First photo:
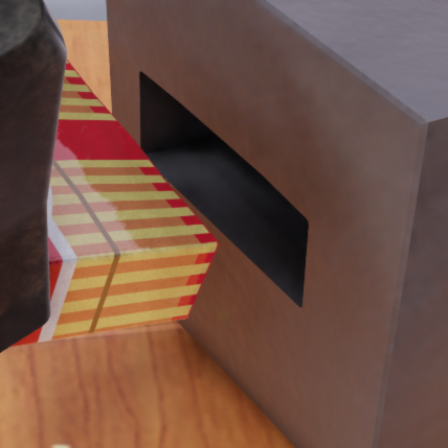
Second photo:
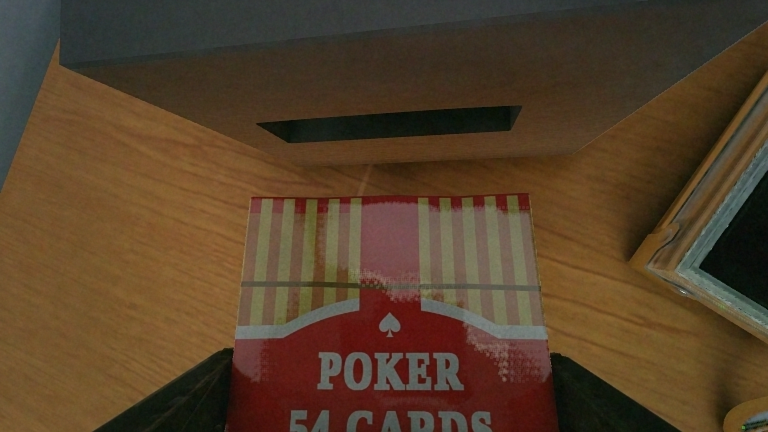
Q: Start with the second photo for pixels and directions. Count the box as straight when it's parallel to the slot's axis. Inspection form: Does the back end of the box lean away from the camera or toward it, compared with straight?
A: The back end leans 15° toward the camera.
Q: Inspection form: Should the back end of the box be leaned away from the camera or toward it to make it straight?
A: The back end should be leaned 15° away from the camera.
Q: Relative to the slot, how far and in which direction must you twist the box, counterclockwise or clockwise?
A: Twist it 9° counterclockwise.
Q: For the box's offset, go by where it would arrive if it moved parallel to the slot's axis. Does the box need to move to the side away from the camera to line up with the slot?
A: Yes
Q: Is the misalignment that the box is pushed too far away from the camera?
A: No
